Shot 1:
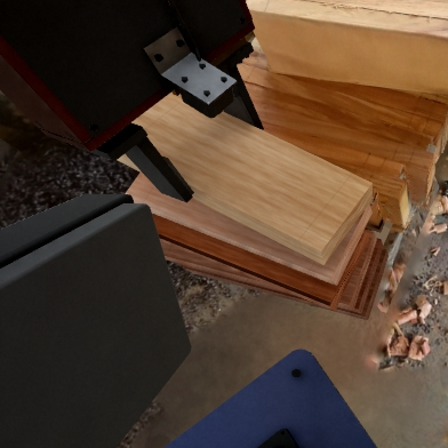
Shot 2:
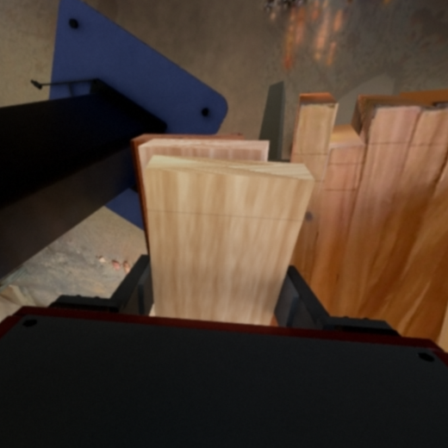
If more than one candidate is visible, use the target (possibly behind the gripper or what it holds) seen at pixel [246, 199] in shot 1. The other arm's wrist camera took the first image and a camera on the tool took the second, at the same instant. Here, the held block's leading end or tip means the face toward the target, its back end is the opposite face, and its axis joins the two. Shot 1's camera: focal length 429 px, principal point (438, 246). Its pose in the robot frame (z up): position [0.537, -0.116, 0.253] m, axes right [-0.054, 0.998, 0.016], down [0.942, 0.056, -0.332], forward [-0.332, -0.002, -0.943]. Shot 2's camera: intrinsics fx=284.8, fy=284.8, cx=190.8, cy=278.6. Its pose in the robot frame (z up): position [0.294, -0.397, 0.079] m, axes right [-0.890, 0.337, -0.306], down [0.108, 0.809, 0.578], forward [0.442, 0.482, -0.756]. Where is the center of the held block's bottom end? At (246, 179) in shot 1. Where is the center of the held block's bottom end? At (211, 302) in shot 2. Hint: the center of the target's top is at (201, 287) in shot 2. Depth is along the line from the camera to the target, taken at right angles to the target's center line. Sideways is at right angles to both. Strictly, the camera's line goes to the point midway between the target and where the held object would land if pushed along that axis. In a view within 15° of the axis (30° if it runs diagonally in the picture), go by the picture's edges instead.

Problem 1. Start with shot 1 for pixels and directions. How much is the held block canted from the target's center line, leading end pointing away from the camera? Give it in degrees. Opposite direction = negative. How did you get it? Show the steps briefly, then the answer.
Leading end at (246, 179)
20 mm back along its center line: (240, 163)
If it were straight, that would be at (235, 167)
The difference has a component of 1.0 px further from the camera
At about 1.09 px/mm, that's 1.0 / 1.09 = 0.9 mm
Its back end leans asin(0.9 / 20) = 3° that way, so its leading end points nearer to the camera
Answer: -3

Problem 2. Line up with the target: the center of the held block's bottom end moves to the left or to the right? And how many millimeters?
Left, 11.0 mm

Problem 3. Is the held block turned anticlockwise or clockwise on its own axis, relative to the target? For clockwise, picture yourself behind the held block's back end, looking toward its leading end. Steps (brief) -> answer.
Across its leading end, its midline runs from (215, 210) to (273, 151)
Matched to the target, that would run from (219, 212) to (270, 150)
So it's rolled about 5° clockwise
Answer: Clockwise

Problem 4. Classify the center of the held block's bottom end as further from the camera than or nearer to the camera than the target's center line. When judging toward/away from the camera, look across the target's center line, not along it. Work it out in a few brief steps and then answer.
Shot 1: leading end at (246, 179), target at (246, 199)
Shot 2: leading end at (211, 302), target at (201, 287)
Let g be the gap along the axis, d the offset away from shot 1's camera, and s the offset to the right in shot 1
s ≈ 11.0 mm
In shot 1 it looks 12.5 mm out along the axis: 0.56 g + 0.83 d - 0.02 s = 12.5
In shot 2 it looks 6.9 mm out along the axis: 0.66 g - 0.75 d + 0.06 s = 6.9
Solving: g = 15.2 mm, d = 5.1 mm
Answer: Further

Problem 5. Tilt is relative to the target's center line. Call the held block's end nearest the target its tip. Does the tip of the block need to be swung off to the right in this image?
Yes.

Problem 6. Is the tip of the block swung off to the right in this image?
No.
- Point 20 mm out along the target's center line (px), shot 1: (236, 188)
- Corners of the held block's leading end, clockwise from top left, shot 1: (113, 158), (180, 106), (372, 199), (323, 265)
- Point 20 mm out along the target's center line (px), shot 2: (193, 303)
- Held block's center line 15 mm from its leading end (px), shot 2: (211, 318)
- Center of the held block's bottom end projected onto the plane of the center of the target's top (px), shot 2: (216, 289)
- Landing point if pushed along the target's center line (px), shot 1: (253, 187)

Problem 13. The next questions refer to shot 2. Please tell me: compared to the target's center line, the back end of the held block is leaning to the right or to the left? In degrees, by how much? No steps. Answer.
Right, 13 deg
